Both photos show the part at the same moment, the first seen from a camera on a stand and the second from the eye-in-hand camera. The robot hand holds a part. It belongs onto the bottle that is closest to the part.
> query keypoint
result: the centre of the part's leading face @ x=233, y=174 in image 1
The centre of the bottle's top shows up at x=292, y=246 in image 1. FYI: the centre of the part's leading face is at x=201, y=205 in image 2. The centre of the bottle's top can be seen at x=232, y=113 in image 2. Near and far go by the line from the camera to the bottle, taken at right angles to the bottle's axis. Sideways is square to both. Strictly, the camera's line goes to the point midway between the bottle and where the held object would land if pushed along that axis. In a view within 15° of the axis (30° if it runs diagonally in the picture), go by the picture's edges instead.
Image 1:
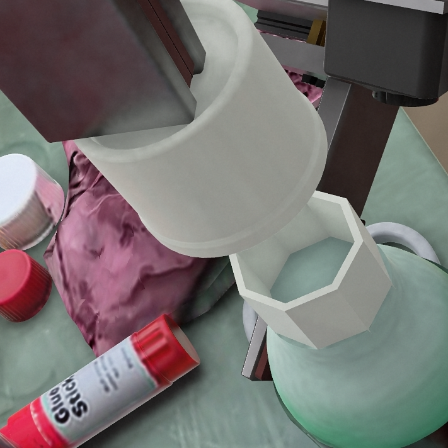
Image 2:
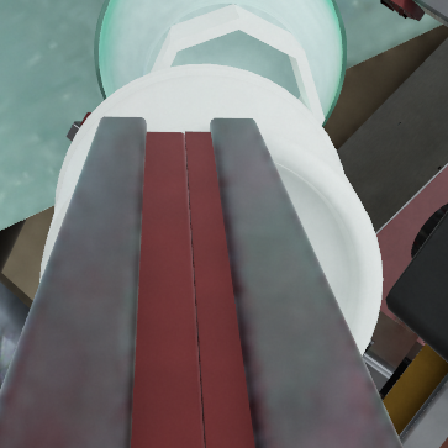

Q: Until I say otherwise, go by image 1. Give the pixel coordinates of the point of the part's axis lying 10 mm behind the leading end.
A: x=204, y=137
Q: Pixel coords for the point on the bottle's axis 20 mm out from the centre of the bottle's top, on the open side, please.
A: x=248, y=190
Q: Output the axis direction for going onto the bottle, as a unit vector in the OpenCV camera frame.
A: [0.53, 0.49, 0.69]
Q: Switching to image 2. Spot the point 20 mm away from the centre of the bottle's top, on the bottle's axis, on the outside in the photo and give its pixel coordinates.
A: x=240, y=150
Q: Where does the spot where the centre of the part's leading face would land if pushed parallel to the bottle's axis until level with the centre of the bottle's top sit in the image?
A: x=197, y=135
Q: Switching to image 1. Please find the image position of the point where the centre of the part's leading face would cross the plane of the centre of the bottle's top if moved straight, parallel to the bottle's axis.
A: x=307, y=268
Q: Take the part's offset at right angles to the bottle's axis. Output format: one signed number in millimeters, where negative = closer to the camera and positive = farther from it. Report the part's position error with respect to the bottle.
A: -6
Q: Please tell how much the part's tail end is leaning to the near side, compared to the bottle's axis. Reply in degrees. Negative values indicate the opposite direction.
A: -1
